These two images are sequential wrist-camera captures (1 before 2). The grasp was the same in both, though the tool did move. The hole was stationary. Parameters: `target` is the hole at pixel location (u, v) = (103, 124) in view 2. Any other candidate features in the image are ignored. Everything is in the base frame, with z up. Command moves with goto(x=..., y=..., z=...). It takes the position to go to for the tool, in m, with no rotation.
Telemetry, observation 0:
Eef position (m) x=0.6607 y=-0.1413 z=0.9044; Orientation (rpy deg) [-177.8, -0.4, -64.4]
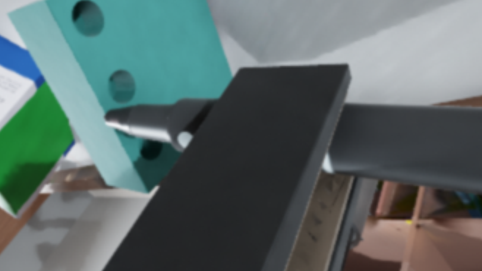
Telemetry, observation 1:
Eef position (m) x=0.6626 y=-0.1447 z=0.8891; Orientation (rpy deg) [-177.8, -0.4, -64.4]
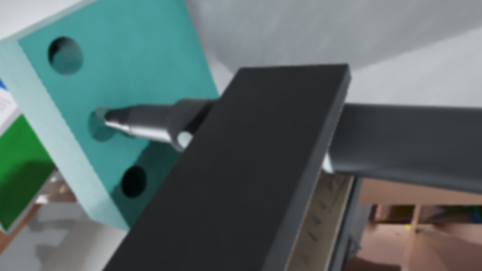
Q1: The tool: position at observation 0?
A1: x=0.6607 y=-0.1413 z=0.9044
